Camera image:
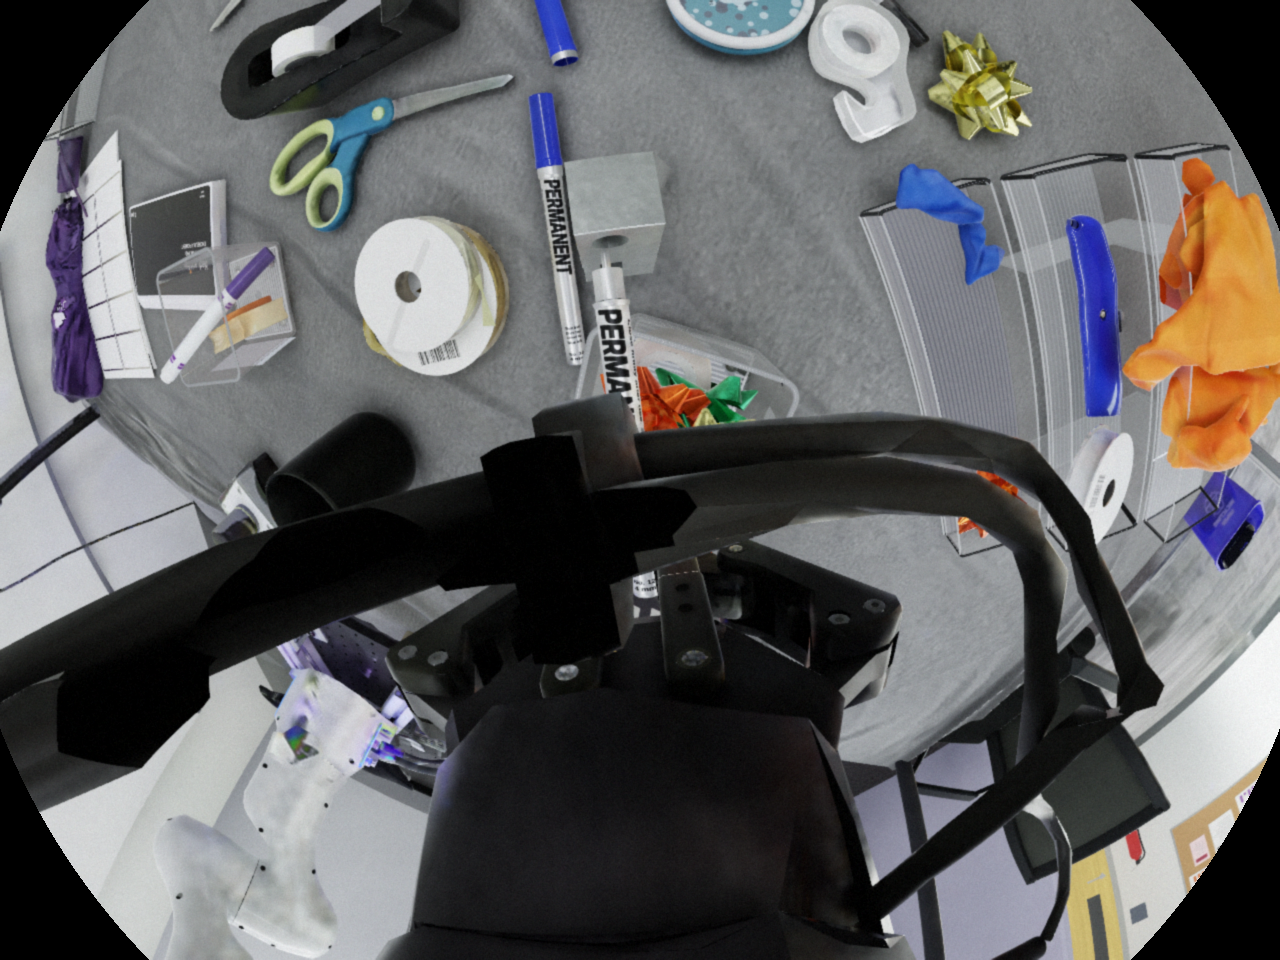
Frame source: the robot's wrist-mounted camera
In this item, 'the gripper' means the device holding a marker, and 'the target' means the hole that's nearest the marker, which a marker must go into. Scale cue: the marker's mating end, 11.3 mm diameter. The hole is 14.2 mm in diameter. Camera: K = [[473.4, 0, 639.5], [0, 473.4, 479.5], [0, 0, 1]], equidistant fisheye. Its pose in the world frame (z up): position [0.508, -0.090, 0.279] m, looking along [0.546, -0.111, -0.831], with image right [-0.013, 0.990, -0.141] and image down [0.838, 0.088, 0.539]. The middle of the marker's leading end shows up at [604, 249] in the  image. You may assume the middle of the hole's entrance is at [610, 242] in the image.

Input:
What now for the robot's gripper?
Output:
Swing the marker's rear end 4 degrees toward the camera, pivoting on its leading end. Move the marker 3 mm right. Then slide it straight in.

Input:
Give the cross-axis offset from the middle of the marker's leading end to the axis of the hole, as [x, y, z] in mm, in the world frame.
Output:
[-0.3, 2.5, -0.8]

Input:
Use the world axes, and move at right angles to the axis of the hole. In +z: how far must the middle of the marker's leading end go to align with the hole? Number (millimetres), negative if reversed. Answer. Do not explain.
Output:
-1

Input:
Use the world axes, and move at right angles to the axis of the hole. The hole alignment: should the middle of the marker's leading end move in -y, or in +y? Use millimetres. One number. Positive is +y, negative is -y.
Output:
2

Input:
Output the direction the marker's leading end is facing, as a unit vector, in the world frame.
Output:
[-0.93, -0.18, -0.32]
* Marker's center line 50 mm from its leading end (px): [620, 378]
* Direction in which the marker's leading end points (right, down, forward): [-0.12, -0.97, -0.23]
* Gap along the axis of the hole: 3 mm
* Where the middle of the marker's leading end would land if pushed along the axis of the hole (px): [603, 242]
